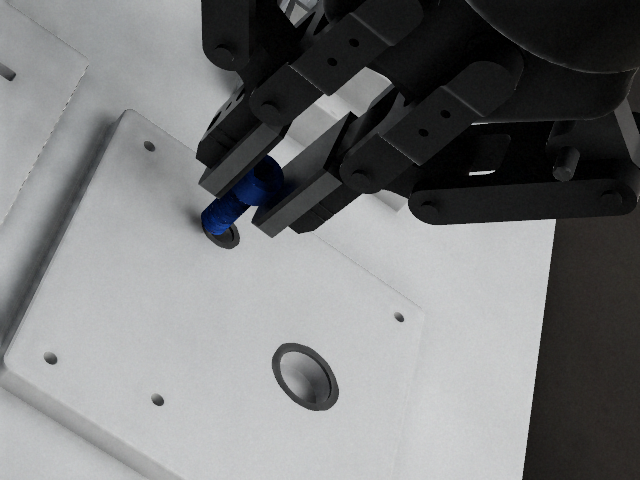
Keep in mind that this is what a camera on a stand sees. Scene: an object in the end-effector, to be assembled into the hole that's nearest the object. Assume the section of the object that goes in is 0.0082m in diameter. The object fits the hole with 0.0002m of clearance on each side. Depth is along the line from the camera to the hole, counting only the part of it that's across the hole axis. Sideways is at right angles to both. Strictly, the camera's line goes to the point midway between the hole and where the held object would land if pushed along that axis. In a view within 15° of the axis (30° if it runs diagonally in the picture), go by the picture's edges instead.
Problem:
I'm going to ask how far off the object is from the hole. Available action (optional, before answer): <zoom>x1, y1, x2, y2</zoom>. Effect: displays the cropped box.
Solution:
<zoom>160, 150, 280, 270</zoom>
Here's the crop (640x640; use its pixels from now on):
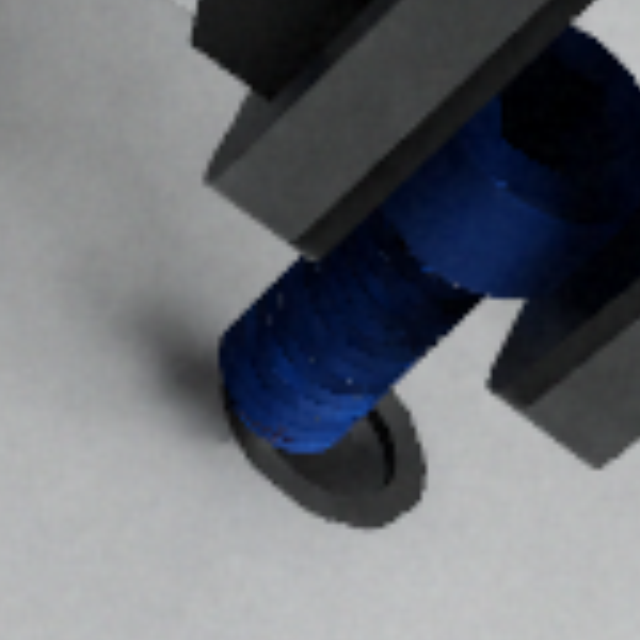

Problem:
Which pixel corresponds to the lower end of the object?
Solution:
(281, 385)

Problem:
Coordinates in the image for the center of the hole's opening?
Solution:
(326, 429)

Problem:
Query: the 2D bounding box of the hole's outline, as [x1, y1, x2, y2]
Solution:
[256, 361, 396, 497]

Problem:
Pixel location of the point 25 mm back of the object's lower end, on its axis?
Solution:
(527, 144)

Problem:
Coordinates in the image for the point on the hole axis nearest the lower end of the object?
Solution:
(369, 383)

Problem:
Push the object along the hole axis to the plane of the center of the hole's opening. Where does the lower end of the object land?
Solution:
(238, 431)

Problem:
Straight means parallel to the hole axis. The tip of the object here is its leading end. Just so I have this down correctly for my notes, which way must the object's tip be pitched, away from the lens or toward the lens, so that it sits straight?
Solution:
Toward

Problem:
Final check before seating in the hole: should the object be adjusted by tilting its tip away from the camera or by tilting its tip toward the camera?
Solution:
It should be adjusted by tilting its tip 8° toward the camera.

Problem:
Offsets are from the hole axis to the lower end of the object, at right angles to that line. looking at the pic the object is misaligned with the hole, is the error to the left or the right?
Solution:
to the left

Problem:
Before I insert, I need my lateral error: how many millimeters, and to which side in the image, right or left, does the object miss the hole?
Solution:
3 mm, left

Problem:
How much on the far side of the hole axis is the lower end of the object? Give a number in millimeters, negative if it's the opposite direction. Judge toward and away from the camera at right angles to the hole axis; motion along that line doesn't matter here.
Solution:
-5

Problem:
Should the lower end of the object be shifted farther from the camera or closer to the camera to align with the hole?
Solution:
farther
